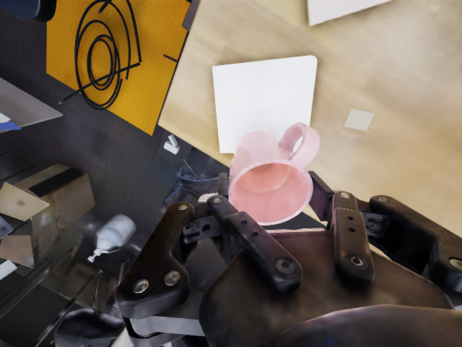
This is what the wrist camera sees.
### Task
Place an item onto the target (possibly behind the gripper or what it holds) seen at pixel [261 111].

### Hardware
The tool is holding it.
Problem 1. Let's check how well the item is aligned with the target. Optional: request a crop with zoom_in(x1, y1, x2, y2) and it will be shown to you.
zoom_in(130, 0, 400, 270)
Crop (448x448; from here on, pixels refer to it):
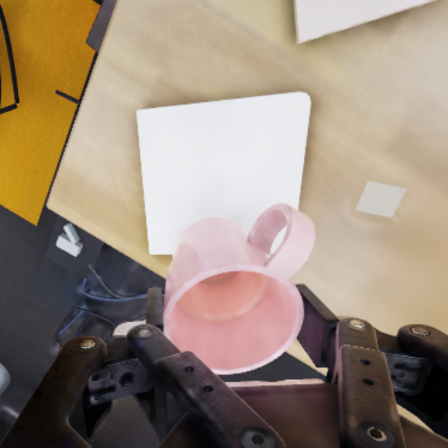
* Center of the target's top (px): [217, 185]
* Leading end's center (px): [212, 253]
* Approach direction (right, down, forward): [0.22, -0.48, 0.85]
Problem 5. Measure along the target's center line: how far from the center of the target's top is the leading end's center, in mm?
Hard to tell when looking along the axis: roughly 22 to 46 mm. A side view would settle it.
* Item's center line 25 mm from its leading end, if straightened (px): [207, 272]
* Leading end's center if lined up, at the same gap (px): [213, 196]
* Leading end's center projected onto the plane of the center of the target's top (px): [216, 237]
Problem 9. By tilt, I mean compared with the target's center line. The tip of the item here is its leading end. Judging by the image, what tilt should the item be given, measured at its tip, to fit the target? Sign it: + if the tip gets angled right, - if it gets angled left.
15°
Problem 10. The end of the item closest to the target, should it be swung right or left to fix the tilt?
It should be swung right.
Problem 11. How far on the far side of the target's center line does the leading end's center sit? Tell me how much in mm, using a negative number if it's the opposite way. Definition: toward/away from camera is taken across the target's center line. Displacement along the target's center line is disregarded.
32.3
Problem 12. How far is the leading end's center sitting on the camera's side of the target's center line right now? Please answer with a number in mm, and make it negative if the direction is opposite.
-32.3
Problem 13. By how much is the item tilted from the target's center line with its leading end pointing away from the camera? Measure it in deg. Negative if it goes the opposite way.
-1
